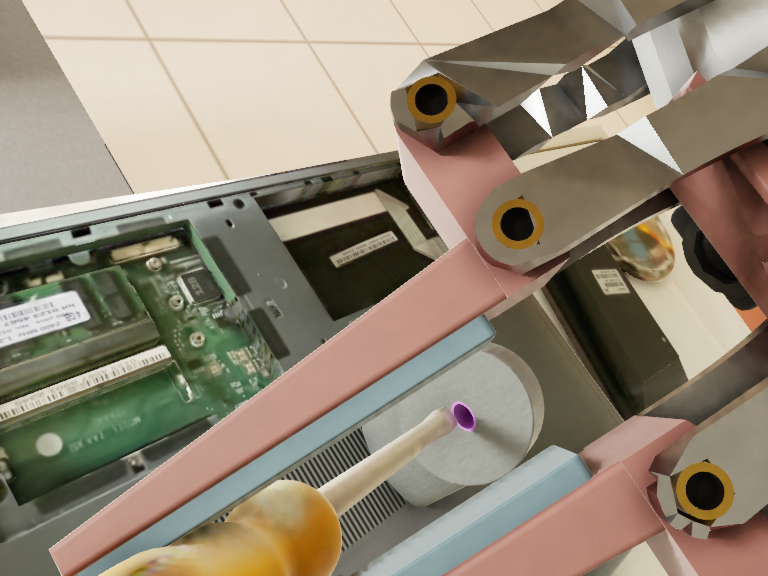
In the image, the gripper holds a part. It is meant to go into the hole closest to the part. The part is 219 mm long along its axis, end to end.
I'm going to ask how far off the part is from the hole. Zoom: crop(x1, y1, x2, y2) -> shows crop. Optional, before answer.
crop(390, 360, 490, 460)
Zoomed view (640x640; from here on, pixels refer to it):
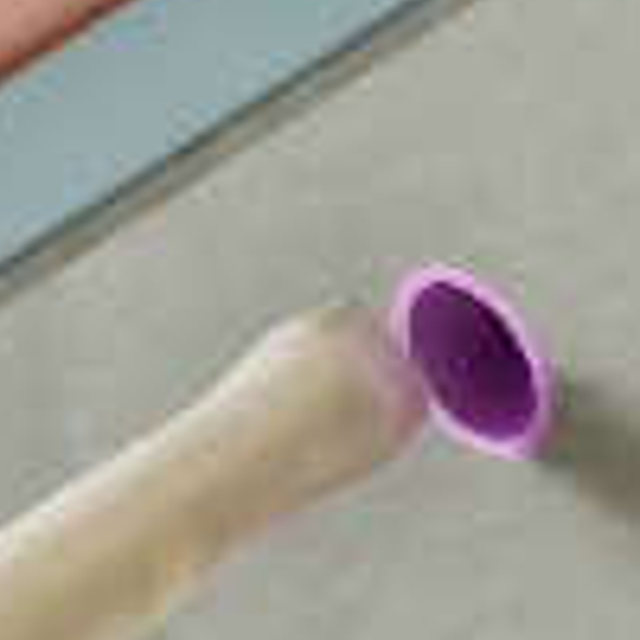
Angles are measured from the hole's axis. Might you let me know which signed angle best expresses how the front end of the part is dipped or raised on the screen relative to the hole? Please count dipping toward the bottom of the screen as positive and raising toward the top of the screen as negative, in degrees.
+2°
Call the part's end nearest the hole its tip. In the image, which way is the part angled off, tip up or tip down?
Tip down
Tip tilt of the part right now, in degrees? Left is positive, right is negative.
+4°
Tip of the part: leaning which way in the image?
Left
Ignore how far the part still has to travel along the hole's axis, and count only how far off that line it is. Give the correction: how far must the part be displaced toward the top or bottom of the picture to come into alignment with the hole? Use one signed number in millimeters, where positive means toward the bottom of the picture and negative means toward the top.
+0.9 mm
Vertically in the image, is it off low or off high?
High
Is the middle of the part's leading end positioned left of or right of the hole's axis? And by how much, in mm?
Left, 3.3 mm
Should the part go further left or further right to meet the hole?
right
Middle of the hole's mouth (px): (470, 361)
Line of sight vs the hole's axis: 18°
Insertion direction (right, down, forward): [0.36, -0.01, 0.93]
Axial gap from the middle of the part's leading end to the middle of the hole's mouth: 3.9 mm
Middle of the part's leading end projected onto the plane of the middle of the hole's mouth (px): (412, 341)
